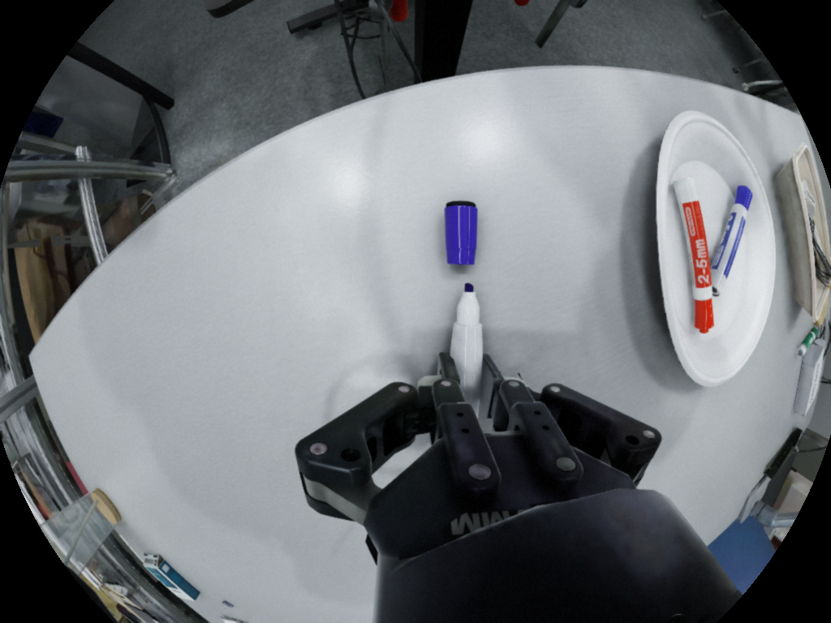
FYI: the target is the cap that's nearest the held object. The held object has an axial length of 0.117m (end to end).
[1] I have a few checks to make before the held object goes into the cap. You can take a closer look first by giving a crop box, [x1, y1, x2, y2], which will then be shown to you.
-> [420, 250, 520, 350]
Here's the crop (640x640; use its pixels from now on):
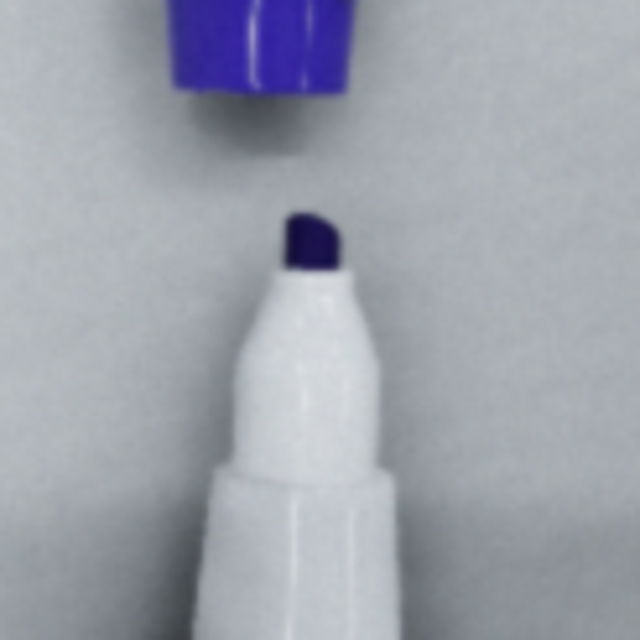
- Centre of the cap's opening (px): (258, 93)
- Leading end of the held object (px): (308, 212)
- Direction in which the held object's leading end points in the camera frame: [0.02, -0.99, -0.14]
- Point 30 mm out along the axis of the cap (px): (250, 455)

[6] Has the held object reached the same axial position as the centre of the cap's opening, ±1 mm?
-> No
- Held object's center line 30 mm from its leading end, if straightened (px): (296, 569)
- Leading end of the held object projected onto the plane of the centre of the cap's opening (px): (310, 94)
